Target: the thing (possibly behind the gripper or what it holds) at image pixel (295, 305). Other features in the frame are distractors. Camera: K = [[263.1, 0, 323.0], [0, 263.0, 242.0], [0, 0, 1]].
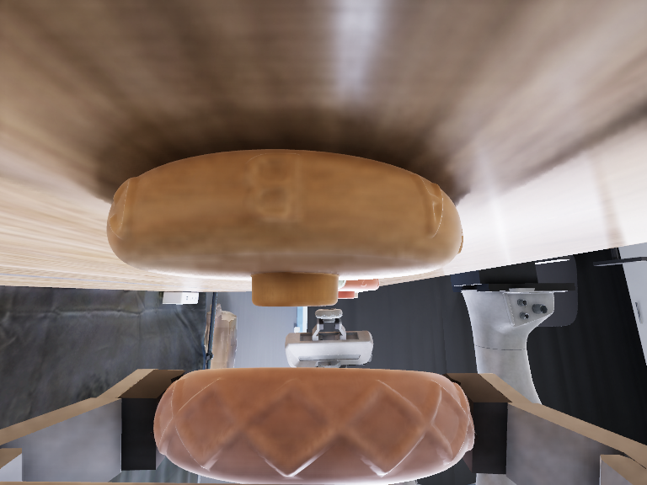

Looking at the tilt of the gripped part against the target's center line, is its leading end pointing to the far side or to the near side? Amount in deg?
17 degrees to the far side
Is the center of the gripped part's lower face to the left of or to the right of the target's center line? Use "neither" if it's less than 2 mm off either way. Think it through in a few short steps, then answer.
Leading end at (316, 374), target at (295, 305)
Gap along the axis ≈ 19.5 mm
Pushed straight on, it lands at (316, 305)
Its miss has a component of 21.1 px right
Scale that way ≈ 3.29 px/mm
Offset = 21.1 / 3.29 = 6.4 mm
Answer: right
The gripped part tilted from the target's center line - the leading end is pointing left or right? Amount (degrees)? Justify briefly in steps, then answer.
Leading end at (316, 374)
20 mm back along its center line: (314, 462)
If it were straight, that would be at (316, 453)
The difference has a component of 2.8 px left
At about 3.8 px/mm, that's 2.8 / 3.8 = 0.7 mm
Its rear end leans asin(0.7 / 20) = 2° that way, so its leading end points right
Answer: 2 degrees right
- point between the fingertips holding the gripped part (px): (316, 391)
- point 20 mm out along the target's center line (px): (294, 376)
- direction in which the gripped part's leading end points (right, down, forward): [0.01, -0.88, 0.48]
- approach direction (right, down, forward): [-0.01, -0.98, 0.20]
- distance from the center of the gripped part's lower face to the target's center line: 6.4 mm
